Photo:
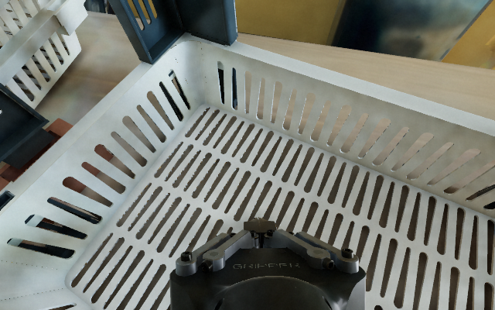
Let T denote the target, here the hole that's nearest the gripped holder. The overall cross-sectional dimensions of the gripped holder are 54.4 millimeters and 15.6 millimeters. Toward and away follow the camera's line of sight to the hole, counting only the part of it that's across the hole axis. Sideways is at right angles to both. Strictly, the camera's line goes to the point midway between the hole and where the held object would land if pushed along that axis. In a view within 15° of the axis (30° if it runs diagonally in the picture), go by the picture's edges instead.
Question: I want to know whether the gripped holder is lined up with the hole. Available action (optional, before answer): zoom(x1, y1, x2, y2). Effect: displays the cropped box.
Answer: zoom(0, 100, 110, 210)
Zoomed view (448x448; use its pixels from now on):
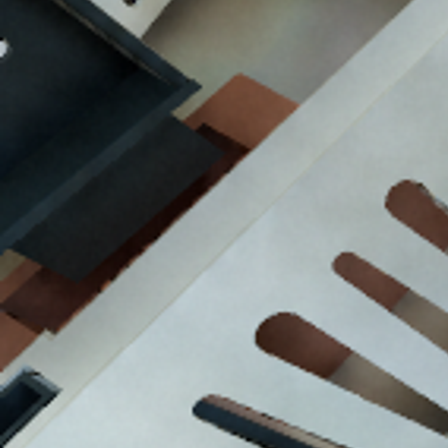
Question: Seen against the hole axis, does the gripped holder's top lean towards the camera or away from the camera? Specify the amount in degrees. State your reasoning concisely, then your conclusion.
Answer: Lower end at x=142, y=207
20 mm back along its center line: x=62, y=158
If it were straight, that would be at x=64, y=160
The difference has a component of 3.2 px away from the camera
At about 3.62 px/mm, that's 3.2 / 3.62 = 0.9 mm
Its top leans asin(0.9 / 20) = 3° that way, so its lower end points towards the camera
=> 3° away
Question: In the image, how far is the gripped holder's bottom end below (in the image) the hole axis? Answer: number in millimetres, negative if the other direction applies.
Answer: -4.5
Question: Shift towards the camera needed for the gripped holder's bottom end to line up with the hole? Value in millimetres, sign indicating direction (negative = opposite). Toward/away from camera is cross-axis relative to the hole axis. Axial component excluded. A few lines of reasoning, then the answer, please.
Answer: Lower end at x=142, y=207, hole at x=129, y=224
Gap along the axis ≈ 4.1 mm
Pushed straight in, it lands at x=157, y=216
Its miss has a component of 14.0 px towards the camera
Scale that way ≈ 3.38 px/mm
Offset = 14.0 / 3.38 = 4.1 mm
=> -4.1
